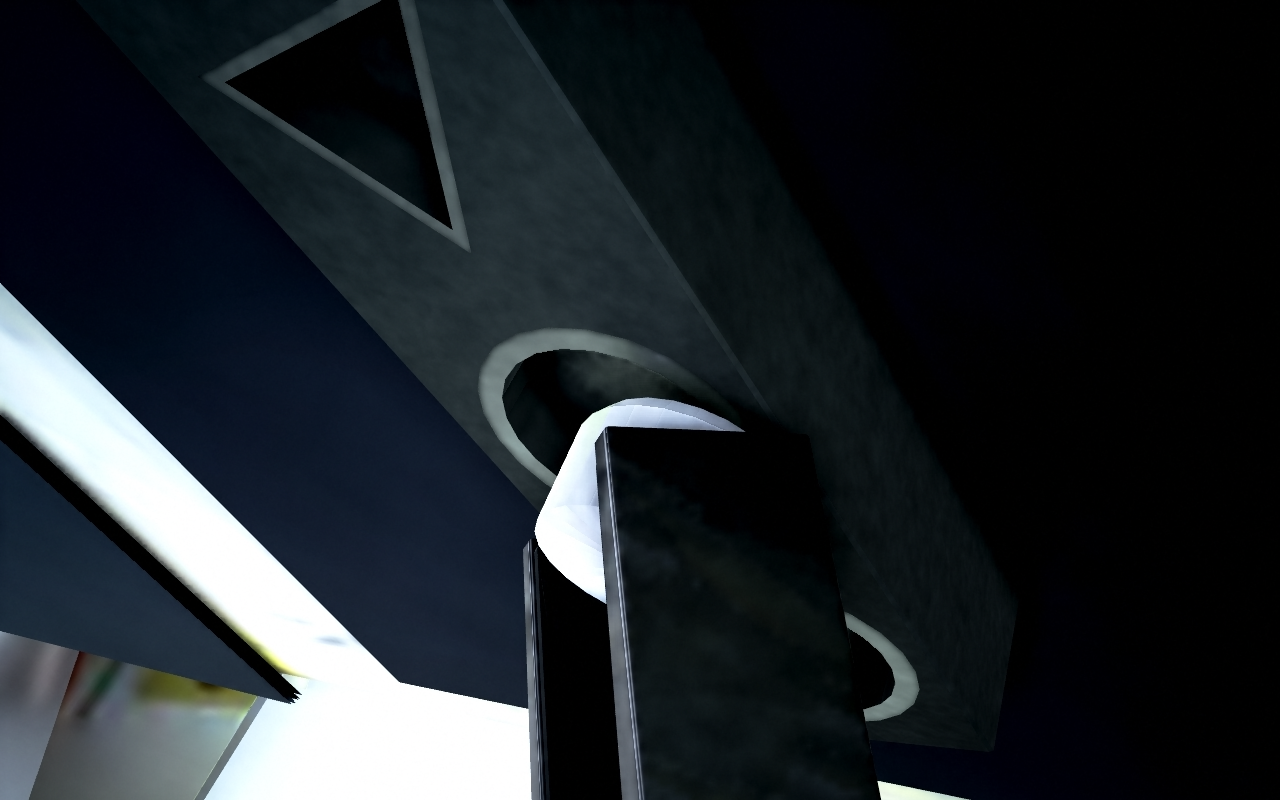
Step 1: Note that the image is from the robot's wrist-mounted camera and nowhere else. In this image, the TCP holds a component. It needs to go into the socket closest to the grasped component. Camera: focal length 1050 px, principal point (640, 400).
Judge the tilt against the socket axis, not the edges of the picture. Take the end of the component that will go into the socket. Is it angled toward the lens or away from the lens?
Toward the lens
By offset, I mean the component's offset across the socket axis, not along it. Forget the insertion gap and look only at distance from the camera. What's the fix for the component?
Move it away from the camera.
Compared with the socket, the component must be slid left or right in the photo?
Left
